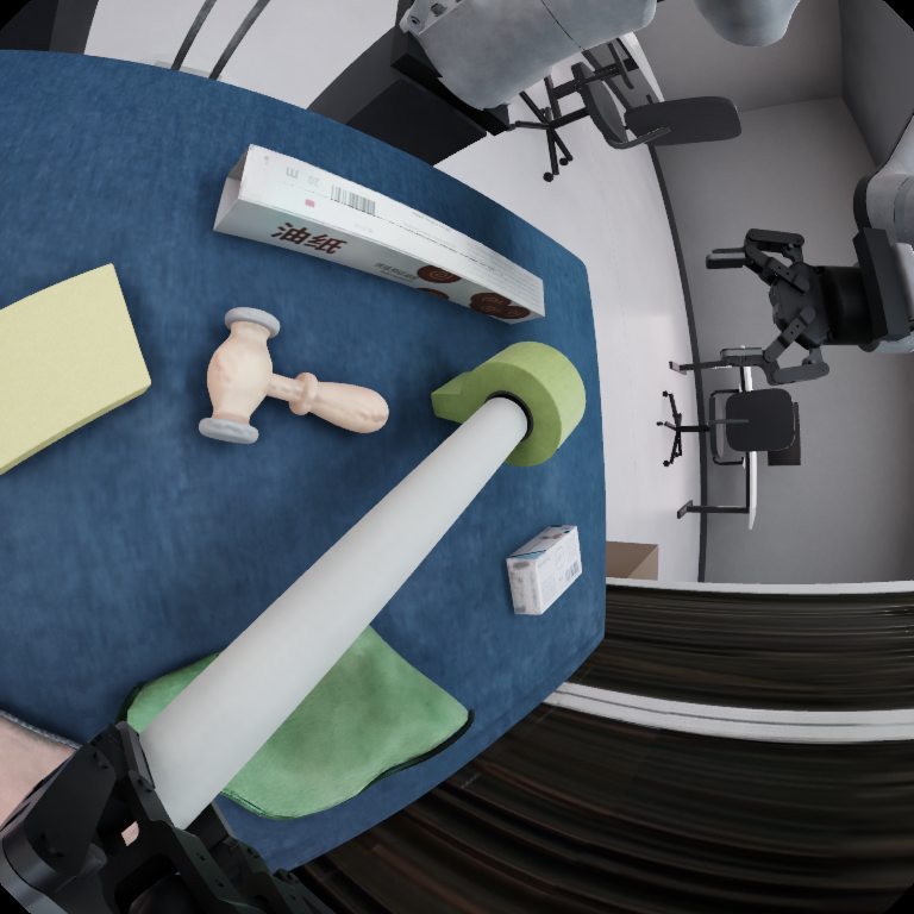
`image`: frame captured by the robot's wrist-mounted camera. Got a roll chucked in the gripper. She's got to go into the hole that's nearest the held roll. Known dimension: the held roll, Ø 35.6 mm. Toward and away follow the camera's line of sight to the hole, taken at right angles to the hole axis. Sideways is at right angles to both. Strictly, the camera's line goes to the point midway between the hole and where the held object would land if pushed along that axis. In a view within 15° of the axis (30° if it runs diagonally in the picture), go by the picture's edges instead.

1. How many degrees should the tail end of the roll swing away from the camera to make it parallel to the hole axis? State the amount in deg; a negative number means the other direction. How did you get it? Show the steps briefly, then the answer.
Leading end at (503, 420)
50 mm back along its center line: (471, 455)
If it were straight, that would be at (464, 456)
The difference has a component of 5.2 px towards the camera
At about 1.06 px/mm, that's 5.2 / 1.06 = 4.9 mm
Its tail end leans asin(4.9 / 50) = 6° that way, so its leading end points away from the camera
Answer: 6
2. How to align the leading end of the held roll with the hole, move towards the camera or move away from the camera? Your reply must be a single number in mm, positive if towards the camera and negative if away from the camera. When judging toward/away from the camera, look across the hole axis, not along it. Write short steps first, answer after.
Leading end at (503, 420), hole at (507, 417)
Gap along the axis ≈ 4.6 mm
Pushed straight in, it lands at (507, 417)
Its miss has a component of 1.0 px away from the camera
Scale that way ≈ 1.05 px/mm
Offset = 1.0 / 1.05 = 1.0 mm
Answer: 1.0
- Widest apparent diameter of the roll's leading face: 50 px
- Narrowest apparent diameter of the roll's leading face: 40 px
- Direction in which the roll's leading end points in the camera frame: [0.49, -0.50, 0.72]
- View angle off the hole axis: 41 degrees
